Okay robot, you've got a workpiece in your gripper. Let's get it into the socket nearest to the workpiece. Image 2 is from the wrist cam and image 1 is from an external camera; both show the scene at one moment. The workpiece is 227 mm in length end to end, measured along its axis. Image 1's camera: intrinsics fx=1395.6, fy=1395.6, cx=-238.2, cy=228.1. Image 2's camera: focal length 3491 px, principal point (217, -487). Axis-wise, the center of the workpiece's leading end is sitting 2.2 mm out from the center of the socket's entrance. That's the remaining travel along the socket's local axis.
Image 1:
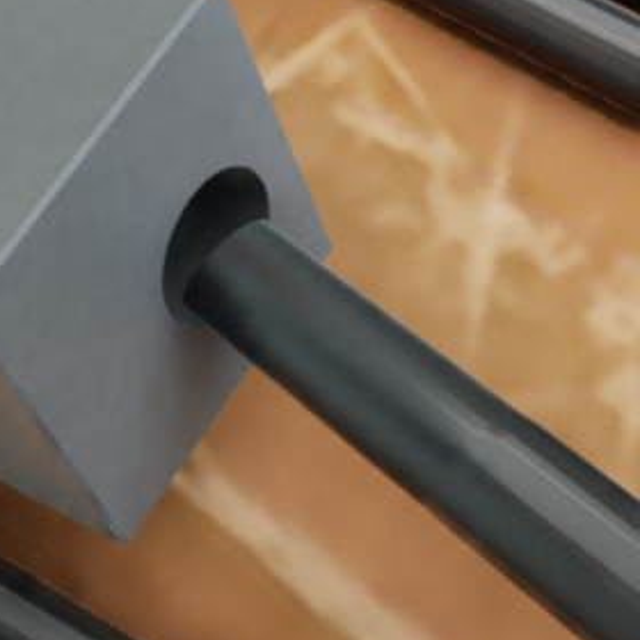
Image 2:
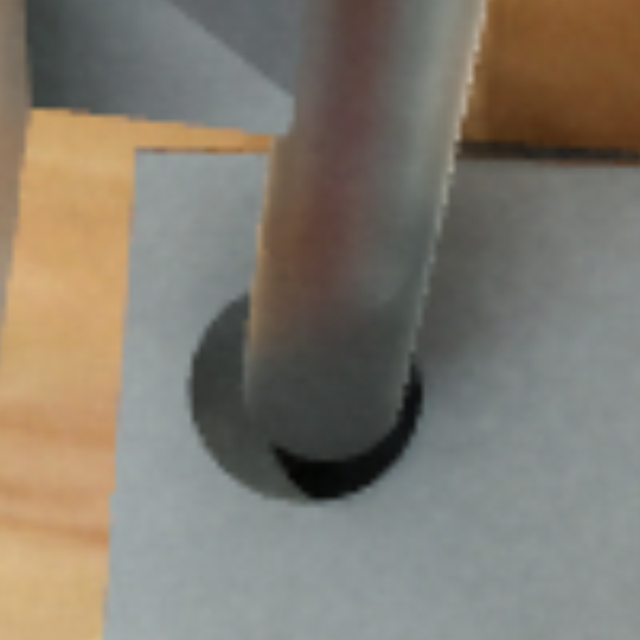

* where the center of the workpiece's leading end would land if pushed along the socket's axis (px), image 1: (206, 259)

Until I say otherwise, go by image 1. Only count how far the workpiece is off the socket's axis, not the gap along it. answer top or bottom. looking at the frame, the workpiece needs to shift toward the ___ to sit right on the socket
top

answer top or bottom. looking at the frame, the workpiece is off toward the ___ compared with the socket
bottom
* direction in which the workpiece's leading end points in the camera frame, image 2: [-0.03, 0.58, 0.81]

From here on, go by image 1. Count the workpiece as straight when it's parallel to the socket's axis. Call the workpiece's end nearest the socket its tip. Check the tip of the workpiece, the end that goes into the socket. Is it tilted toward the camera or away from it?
Toward the camera

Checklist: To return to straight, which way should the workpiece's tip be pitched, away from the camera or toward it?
The tip should be pitched 10° away from the camera.
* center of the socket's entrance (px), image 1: (217, 247)
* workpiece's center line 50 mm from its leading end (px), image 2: (371, 81)
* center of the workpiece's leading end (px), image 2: (322, 391)

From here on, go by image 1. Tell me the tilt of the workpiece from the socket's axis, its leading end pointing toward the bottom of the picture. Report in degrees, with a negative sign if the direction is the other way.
-20

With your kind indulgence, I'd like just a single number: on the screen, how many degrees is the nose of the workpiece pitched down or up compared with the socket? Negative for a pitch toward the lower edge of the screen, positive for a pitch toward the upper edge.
+20°
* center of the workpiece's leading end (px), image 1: (225, 265)
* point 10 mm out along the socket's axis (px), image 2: (275, 378)
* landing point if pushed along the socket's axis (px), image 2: (327, 394)
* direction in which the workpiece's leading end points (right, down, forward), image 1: [-0.57, -0.59, 0.57]
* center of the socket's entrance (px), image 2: (304, 389)
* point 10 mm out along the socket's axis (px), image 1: (307, 275)
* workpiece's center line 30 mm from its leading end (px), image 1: (493, 477)

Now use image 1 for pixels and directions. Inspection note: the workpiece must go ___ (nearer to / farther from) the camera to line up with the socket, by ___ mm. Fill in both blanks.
Farther from, 1 mm

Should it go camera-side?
No.
